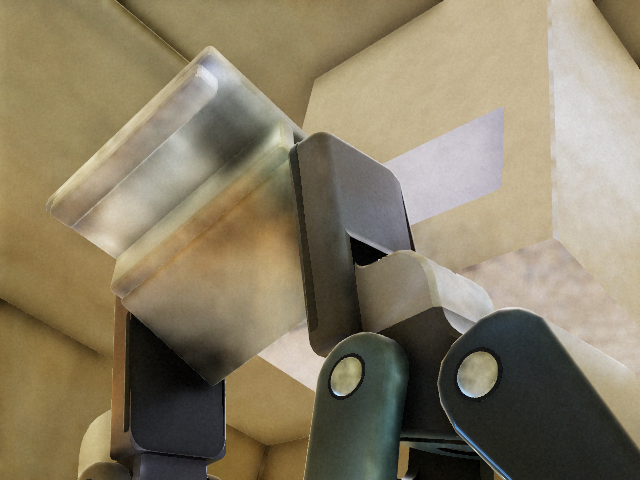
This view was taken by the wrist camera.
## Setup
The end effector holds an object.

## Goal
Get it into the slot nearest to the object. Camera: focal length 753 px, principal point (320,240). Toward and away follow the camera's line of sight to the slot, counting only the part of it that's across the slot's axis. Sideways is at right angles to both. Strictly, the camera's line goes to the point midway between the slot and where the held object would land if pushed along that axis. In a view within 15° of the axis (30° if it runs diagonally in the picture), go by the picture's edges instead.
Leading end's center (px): (295,293)
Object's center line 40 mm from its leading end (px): (127,162)
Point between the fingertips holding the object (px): (250,215)
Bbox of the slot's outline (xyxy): [313, 105, 504, 264]
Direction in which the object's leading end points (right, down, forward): [0.67, 0.57, 0.48]
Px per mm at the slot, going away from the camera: 2.9
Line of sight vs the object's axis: 60°
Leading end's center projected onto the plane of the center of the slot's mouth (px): (317,309)
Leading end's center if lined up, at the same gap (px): (384,170)
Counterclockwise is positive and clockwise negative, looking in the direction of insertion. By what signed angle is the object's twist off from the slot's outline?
+21°
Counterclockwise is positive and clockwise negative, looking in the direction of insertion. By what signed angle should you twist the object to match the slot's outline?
-21°
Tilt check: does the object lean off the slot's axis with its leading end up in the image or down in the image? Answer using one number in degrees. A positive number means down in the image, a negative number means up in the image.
1
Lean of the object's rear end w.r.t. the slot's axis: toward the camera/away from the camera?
Away
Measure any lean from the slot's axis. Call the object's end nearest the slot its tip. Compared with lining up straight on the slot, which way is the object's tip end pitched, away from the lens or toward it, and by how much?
Toward the lens, 3°
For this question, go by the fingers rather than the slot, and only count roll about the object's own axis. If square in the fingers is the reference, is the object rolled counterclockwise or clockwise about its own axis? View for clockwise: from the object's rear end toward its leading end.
Counterclockwise
